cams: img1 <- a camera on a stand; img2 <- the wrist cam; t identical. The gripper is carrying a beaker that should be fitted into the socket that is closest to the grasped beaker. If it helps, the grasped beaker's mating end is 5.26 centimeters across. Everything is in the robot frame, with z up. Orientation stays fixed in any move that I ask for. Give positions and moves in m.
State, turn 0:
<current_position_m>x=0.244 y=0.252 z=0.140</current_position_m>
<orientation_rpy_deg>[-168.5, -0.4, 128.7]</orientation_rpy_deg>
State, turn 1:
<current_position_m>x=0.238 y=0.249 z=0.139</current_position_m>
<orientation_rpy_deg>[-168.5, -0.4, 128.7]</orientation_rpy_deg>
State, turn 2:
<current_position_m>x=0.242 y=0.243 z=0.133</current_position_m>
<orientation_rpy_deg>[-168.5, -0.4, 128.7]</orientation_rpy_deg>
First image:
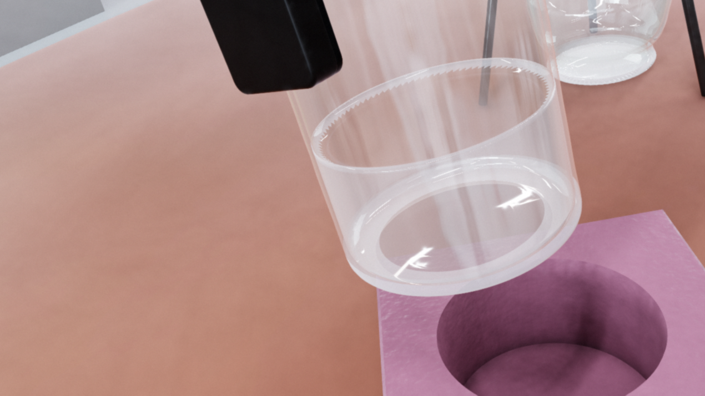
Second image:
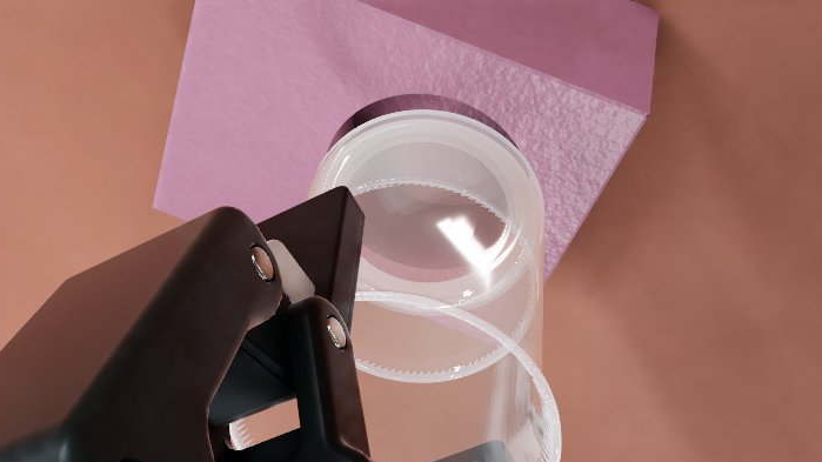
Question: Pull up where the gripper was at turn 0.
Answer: x=0.244 y=0.252 z=0.140

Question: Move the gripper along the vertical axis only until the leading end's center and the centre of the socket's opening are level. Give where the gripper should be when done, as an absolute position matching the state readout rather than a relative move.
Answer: x=0.242 y=0.243 z=0.101

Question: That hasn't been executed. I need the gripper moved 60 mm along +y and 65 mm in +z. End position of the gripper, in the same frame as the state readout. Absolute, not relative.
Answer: x=0.242 y=0.303 z=0.198

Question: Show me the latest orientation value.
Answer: [-168.5, -0.4, 128.7]
